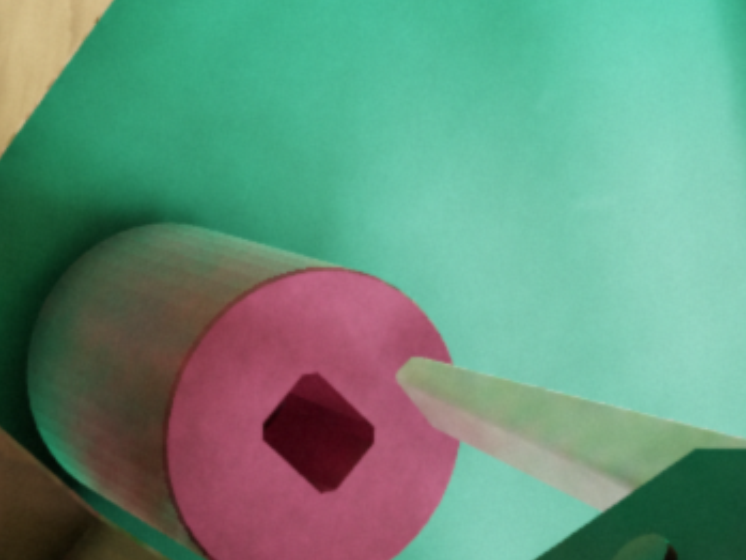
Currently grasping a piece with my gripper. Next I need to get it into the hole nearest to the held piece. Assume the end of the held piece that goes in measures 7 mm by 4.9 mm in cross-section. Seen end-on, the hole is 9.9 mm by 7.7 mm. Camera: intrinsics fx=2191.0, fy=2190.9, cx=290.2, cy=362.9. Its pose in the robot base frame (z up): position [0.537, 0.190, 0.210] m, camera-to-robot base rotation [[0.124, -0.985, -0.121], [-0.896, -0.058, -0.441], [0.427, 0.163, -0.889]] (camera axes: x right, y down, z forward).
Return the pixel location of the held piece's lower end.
(423, 390)
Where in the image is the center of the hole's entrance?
(319, 433)
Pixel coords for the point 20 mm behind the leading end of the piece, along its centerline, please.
(544, 435)
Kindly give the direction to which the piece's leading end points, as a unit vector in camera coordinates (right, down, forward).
[-0.43, -0.16, 0.89]
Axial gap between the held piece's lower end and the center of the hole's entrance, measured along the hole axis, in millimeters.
5.7 mm
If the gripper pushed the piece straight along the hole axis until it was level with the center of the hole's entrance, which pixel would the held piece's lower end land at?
(392, 379)
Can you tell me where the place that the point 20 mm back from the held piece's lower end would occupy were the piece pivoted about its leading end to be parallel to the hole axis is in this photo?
(544, 434)
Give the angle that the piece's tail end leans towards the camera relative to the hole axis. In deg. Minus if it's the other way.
-0.1
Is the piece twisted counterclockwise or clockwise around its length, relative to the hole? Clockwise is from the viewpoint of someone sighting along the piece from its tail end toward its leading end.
Clockwise
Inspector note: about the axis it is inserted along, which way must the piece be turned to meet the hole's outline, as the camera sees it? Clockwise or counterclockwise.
counterclockwise
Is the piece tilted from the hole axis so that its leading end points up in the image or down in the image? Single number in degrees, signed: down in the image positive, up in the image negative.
-0.1
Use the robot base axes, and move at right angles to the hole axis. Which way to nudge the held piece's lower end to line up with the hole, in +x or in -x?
-x
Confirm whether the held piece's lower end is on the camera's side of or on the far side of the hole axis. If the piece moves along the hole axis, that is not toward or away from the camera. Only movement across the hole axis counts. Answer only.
Far side
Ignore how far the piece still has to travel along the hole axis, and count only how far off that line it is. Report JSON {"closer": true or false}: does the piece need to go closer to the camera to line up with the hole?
{"closer": true}
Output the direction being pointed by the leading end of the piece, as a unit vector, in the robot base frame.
[0.00, 0.00, -1.00]
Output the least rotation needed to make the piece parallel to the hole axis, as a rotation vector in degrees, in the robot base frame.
[0, 0, 0]
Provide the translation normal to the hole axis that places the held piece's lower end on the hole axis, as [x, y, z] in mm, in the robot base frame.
[-5.2, 6.7, 0.0]
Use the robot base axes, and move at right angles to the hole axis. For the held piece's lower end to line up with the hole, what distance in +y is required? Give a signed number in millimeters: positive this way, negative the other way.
+6.7
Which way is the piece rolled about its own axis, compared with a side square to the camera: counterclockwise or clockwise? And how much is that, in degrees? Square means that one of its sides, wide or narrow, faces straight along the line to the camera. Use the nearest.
Clockwise, 27.9°
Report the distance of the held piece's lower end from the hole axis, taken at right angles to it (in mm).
8.4 mm
